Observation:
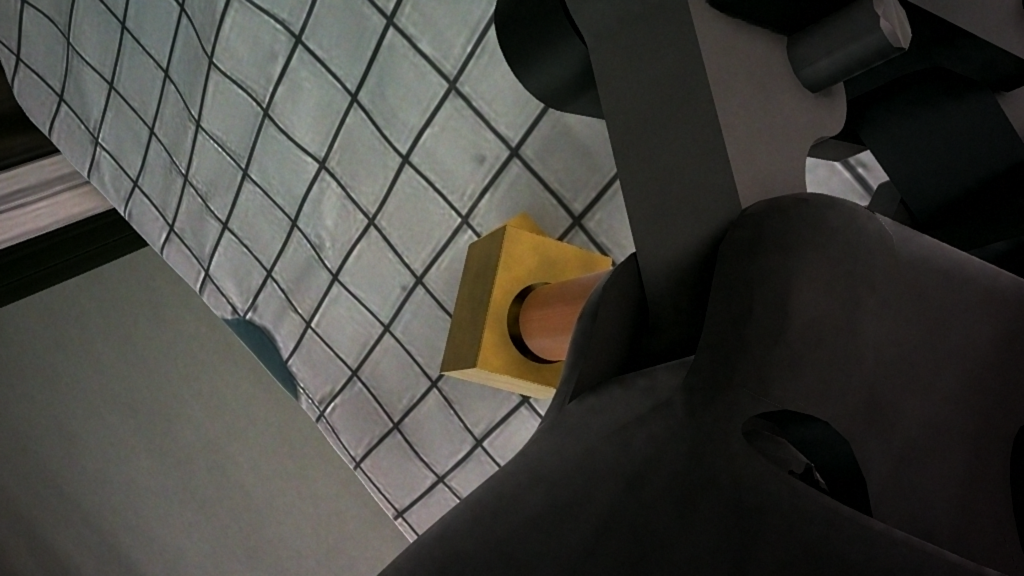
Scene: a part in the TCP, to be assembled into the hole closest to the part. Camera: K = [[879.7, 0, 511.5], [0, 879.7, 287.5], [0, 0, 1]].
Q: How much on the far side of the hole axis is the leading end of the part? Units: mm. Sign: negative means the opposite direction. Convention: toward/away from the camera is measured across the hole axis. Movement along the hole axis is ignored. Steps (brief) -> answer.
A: Leading end at [553, 322], hole at [545, 323]
Gap along the axis ≈ 3.2 mm
Pushed straight in, it lands at [549, 323]
Its miss has a component of 4.0 px to the far side
Scale that way ≈ 2.67 px/mm
Offset = 4.0 / 2.67 = 1.5 mm
=> 1.5
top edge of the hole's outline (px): [535, 282]
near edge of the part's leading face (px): [519, 330]
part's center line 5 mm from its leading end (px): [559, 321]
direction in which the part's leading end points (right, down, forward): [-0.41, 0.11, 0.90]
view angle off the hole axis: 24 degrees
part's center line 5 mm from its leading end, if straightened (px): [559, 320]
